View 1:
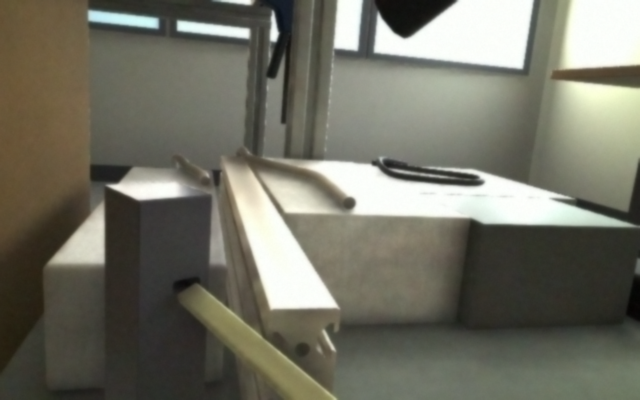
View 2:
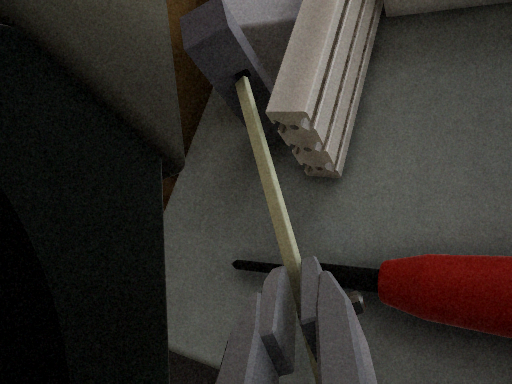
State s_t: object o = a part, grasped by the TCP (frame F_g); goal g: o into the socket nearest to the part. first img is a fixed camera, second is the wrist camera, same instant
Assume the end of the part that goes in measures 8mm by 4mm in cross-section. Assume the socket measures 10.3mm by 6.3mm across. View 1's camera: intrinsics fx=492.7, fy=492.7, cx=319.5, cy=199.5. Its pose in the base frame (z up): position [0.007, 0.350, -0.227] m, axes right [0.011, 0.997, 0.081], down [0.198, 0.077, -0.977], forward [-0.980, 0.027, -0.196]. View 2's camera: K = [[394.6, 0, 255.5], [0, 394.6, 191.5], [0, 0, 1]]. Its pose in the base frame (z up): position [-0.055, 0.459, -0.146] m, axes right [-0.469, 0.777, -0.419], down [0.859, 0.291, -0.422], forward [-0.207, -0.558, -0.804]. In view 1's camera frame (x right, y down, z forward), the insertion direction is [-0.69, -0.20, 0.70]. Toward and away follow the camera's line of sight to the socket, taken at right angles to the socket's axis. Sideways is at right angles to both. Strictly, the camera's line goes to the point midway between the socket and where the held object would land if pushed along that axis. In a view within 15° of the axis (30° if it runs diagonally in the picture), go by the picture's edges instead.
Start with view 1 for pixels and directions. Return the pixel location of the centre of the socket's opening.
[186, 287]

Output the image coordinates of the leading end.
[187, 292]

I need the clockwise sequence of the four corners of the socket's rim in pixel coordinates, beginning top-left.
[172, 281], [200, 275], [199, 292], [172, 299]

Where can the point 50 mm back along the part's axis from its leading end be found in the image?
[279, 372]

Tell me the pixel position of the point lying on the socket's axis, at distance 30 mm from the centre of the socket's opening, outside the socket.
[237, 319]

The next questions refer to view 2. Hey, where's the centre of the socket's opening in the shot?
[241, 76]

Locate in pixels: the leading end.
[241, 80]

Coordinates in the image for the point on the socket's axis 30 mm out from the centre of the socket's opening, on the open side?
[251, 114]

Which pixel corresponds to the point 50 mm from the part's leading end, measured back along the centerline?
[262, 154]

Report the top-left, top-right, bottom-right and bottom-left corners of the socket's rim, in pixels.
[230, 76], [247, 68], [251, 75], [235, 83]

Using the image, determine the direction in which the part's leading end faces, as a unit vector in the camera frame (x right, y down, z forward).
[-0.23, -0.87, 0.44]

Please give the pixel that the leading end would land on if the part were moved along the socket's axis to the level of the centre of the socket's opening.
[240, 77]

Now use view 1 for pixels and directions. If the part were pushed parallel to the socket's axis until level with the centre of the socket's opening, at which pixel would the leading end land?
[184, 289]

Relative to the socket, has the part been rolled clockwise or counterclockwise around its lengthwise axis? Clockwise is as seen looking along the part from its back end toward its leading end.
counterclockwise

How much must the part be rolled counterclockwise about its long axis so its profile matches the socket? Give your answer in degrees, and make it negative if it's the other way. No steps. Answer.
-24

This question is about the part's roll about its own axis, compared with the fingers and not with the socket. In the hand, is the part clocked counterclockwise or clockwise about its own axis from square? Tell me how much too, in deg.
counterclockwise, 27 degrees

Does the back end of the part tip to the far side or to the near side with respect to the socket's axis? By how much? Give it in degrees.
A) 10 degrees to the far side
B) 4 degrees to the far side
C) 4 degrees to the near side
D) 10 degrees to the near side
B

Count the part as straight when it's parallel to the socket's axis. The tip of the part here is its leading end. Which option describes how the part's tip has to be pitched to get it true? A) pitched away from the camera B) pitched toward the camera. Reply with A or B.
A

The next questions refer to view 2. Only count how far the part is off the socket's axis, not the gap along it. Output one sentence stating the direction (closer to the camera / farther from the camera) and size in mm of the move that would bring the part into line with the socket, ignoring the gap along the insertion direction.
Move it 0.9 mm closer to the camera.
